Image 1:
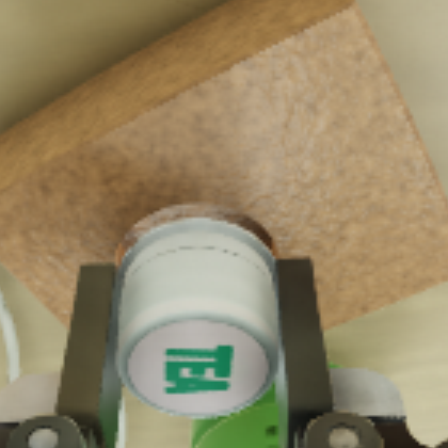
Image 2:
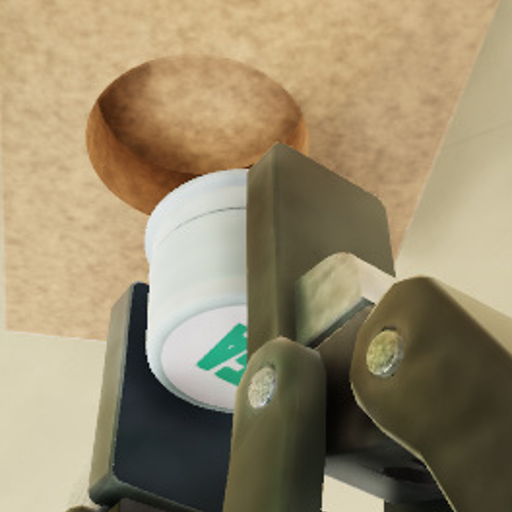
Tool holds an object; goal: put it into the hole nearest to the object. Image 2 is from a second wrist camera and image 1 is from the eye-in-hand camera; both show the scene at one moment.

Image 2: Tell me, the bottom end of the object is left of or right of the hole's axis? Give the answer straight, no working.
right
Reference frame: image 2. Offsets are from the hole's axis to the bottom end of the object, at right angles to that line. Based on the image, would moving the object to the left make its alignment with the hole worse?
No
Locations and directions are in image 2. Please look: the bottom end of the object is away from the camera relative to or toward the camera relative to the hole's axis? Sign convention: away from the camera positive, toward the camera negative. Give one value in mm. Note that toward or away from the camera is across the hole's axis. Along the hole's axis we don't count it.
+6
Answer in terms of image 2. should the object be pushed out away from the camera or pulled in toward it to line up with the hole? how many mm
pulled in toward the camera, 6 mm
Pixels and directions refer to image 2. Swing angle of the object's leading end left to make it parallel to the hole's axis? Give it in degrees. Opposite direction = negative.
-1
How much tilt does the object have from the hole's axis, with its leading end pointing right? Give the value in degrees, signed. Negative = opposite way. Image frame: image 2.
-1
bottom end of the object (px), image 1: (198, 283)
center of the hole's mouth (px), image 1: (197, 270)
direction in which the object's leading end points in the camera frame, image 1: [0.08, -0.67, 0.73]
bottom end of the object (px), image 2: (245, 242)
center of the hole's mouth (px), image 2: (197, 146)
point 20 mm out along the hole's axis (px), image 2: (191, 229)
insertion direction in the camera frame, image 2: [0.03, -0.68, 0.73]
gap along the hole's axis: 16 mm
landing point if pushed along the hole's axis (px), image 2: (246, 176)
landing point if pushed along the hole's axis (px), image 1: (197, 233)
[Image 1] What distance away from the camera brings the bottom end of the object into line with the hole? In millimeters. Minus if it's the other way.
+11
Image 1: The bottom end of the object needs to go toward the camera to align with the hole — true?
no
